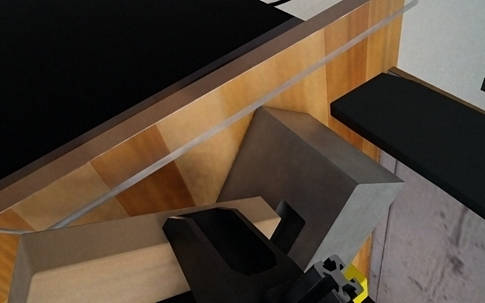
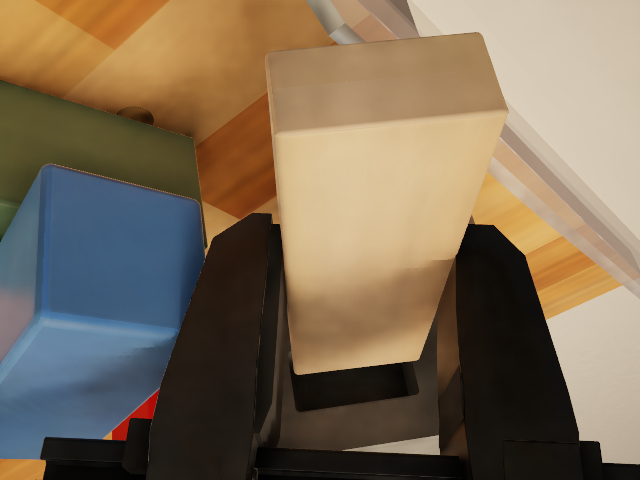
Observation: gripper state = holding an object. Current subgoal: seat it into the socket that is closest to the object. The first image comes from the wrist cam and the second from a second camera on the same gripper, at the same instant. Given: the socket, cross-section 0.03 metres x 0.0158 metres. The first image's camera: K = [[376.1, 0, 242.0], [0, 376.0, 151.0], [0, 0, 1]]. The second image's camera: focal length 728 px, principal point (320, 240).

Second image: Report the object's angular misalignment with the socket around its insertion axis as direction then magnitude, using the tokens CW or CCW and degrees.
CW 1.9
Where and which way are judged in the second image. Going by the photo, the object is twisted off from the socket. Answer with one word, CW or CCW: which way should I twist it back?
CCW
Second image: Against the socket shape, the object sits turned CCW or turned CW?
CW
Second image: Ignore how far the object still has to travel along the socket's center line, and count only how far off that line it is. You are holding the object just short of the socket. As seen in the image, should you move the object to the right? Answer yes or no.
Yes
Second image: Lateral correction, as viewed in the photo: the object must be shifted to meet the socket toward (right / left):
Right
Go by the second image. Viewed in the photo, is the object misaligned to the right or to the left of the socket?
Left
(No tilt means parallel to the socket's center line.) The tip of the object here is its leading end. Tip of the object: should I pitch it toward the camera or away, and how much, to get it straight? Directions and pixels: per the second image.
Toward, 2.1°
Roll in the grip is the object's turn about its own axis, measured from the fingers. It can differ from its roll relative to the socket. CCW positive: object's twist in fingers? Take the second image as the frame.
+9.9°
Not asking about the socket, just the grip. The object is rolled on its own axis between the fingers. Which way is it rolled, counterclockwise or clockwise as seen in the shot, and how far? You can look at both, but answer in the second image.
Counterclockwise, 9.9°
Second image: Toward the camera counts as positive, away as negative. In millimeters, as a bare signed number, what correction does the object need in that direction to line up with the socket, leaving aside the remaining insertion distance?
3.9
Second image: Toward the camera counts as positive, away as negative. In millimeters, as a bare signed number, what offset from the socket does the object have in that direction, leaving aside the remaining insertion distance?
-3.9
